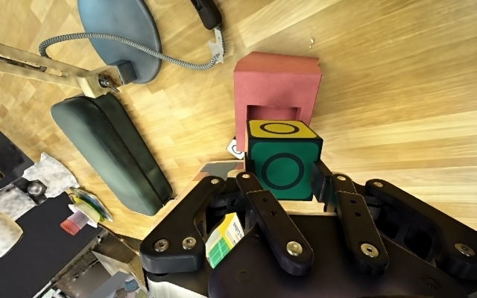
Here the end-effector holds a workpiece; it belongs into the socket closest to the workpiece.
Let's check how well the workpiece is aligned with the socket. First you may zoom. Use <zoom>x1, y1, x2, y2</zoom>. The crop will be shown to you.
<zoom>210, 80, 370, 240</zoom>
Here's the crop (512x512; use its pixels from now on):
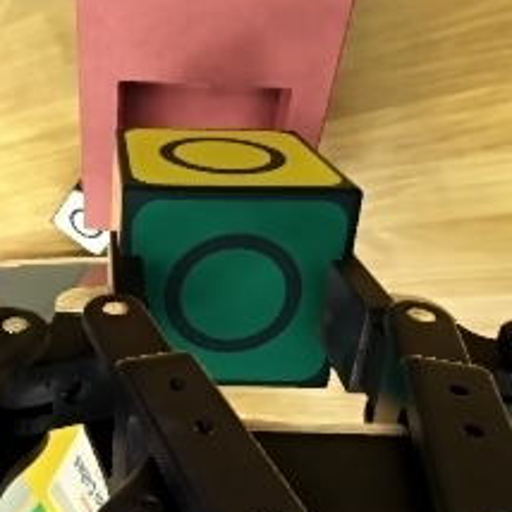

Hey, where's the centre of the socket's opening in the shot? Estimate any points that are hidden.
x=196, y=155

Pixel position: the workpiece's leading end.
x=198, y=211

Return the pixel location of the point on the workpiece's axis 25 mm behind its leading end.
x=211, y=243

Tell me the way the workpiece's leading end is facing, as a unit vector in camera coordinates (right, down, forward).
[0.01, -0.37, 0.93]

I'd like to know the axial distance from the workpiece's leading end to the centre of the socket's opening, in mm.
28.9 mm

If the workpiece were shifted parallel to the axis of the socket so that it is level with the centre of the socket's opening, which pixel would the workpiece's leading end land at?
x=199, y=158

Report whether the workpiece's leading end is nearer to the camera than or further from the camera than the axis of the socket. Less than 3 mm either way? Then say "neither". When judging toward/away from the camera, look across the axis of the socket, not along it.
neither

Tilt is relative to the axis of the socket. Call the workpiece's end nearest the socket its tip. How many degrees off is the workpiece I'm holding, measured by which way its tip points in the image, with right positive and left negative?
-8°

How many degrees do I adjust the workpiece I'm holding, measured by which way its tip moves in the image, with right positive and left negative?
8°

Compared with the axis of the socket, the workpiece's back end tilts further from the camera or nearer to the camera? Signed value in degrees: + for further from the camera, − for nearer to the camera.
-18

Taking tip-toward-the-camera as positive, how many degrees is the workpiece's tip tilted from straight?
-18 degrees

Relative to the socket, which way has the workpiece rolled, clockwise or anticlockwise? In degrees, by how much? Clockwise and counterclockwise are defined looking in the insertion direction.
Clockwise, 1°

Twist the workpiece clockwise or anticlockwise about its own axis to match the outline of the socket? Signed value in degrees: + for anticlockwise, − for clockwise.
1

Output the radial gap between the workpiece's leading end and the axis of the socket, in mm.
1.4 mm
